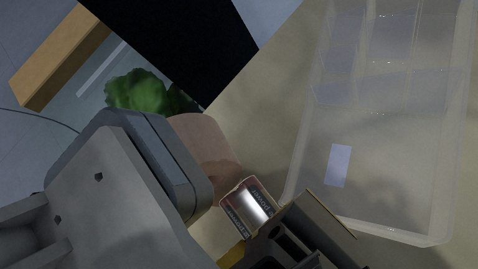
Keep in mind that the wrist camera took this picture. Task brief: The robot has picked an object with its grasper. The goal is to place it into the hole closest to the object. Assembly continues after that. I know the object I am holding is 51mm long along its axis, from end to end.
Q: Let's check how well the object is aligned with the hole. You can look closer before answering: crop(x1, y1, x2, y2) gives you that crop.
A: crop(150, 89, 330, 269)
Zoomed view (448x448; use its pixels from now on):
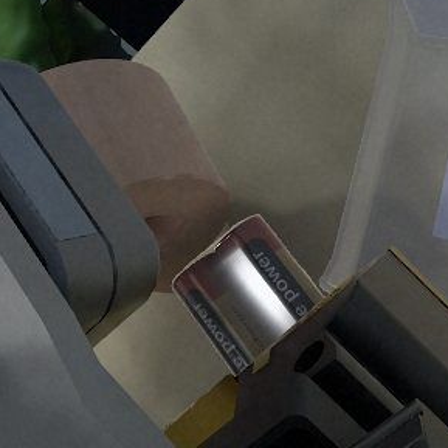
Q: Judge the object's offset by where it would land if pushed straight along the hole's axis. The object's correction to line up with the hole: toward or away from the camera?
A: Toward
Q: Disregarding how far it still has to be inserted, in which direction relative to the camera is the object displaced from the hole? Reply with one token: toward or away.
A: away
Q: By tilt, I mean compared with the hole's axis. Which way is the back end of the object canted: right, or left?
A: It's canted right.
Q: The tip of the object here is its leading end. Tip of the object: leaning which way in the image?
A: Left
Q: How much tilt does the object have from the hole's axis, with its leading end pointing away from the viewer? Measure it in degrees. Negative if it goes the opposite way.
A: -11
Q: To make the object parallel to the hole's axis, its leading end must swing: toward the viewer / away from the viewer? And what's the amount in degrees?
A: 11° away
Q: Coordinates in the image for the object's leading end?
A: x=212, y=245
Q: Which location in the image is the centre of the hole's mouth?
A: x=118, y=256
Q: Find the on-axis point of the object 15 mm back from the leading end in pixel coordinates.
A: x=249, y=295
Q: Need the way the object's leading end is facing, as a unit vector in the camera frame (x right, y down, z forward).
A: [-0.60, -0.75, 0.29]
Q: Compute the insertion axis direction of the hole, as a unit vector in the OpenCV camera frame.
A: [-0.45, -0.74, 0.50]
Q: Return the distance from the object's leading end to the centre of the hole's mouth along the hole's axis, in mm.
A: 4.6
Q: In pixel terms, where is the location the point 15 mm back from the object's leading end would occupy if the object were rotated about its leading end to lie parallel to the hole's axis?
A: x=240, y=298
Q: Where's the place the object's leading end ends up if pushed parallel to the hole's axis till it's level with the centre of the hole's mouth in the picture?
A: x=204, y=230
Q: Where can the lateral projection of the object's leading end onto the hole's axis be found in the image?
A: x=125, y=273
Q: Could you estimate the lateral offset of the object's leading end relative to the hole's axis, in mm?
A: 23.1
